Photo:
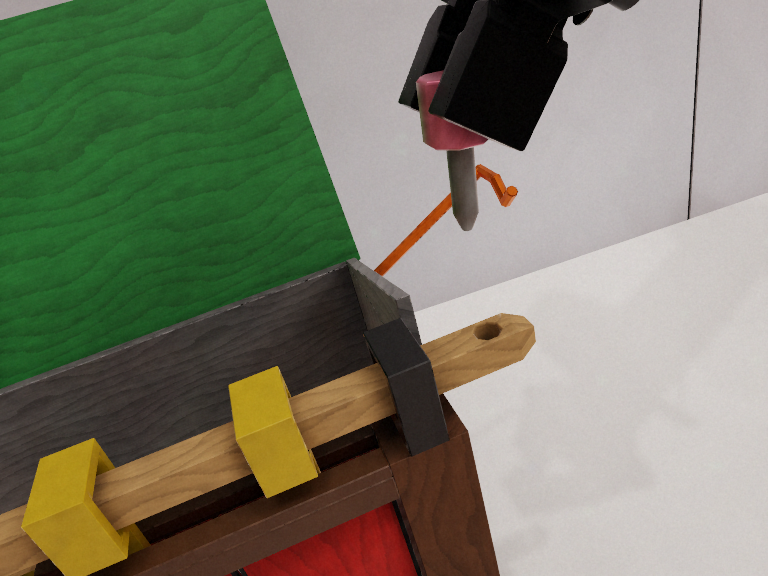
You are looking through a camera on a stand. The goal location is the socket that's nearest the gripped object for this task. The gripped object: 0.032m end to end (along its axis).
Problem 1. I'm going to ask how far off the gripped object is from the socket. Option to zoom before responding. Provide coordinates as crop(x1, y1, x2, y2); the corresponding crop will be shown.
crop(310, 120, 590, 400)
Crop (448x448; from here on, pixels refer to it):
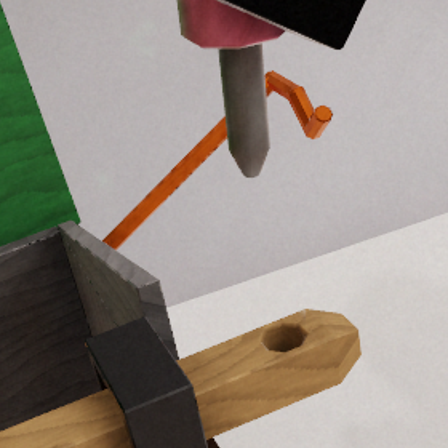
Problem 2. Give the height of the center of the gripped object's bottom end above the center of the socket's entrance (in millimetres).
26.9 mm
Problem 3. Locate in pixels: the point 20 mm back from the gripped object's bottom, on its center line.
[238, 26]
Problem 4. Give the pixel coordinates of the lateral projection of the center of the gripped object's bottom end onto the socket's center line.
[255, 176]
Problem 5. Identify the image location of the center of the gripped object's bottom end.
[252, 175]
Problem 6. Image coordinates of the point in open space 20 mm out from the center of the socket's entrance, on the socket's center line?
[263, 221]
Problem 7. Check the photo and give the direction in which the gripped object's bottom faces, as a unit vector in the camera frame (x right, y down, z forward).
[0.15, 0.87, 0.48]
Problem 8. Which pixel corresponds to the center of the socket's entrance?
[283, 337]
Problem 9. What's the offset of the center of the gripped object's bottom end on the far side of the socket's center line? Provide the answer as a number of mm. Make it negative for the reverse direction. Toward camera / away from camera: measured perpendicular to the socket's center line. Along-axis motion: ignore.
0.5
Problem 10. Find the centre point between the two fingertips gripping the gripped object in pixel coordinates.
[229, 20]
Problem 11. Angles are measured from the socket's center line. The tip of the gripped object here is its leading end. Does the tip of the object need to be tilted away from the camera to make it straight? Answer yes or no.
yes
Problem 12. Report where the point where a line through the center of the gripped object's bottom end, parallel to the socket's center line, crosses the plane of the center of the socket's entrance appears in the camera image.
[280, 335]
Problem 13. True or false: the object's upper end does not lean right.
false
